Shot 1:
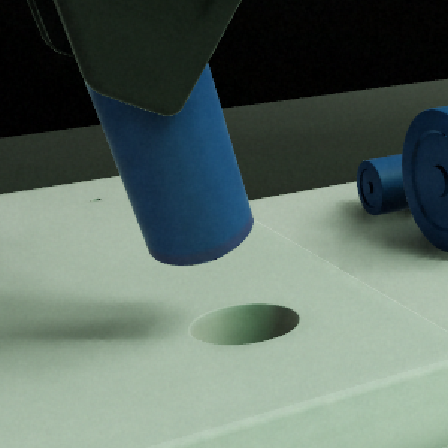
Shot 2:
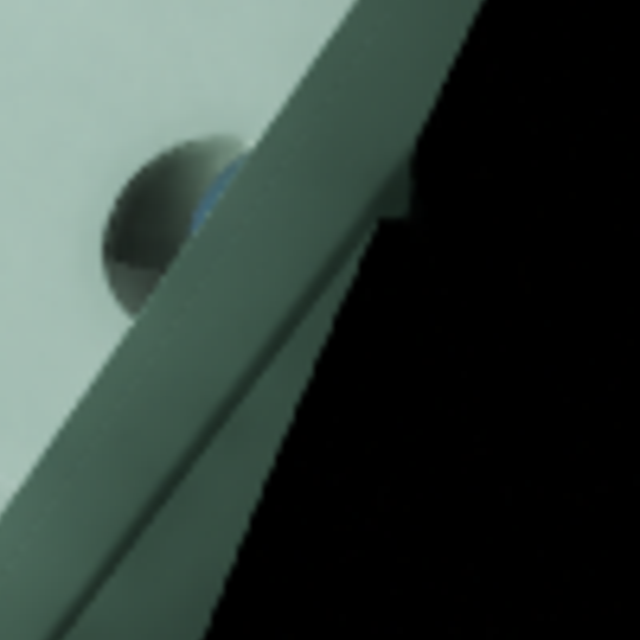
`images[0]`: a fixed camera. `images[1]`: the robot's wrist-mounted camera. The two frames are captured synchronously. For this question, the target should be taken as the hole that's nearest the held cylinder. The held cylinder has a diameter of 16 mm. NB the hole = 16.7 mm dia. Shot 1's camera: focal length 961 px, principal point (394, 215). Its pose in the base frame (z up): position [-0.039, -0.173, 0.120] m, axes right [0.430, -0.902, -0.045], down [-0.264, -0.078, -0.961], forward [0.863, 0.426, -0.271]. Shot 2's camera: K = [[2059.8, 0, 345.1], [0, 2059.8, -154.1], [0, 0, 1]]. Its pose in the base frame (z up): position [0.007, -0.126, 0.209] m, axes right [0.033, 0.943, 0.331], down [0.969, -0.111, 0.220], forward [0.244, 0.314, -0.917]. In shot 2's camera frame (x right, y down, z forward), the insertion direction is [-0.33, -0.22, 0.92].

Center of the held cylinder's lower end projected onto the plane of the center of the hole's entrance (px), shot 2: (234, 170)
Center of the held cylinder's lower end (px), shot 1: (201, 234)

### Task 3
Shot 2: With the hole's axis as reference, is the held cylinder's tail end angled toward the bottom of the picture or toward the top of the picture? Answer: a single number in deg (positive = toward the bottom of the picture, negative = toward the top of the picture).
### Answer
-20

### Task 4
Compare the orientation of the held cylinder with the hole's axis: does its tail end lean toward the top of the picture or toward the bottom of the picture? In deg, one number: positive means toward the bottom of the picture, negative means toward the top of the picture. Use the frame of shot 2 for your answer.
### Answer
-20
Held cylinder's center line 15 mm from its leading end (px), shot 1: (172, 148)

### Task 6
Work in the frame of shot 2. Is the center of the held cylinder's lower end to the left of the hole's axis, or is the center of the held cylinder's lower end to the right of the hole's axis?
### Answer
Right

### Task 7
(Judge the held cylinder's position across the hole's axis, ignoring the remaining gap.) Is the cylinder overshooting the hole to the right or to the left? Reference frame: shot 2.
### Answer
right
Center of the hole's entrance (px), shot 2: (210, 239)
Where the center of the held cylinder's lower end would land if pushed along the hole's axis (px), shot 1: (212, 333)
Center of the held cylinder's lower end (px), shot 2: (297, 251)
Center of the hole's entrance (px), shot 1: (244, 322)

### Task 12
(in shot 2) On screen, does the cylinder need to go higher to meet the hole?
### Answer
No

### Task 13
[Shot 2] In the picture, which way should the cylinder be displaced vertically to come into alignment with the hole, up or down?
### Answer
Down

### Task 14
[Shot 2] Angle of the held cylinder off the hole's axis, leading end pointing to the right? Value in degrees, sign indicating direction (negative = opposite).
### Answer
3

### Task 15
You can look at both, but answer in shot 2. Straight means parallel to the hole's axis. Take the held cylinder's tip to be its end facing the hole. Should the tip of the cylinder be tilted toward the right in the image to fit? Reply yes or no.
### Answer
no
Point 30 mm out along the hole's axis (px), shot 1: (226, 133)
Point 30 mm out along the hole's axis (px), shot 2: (336, 423)
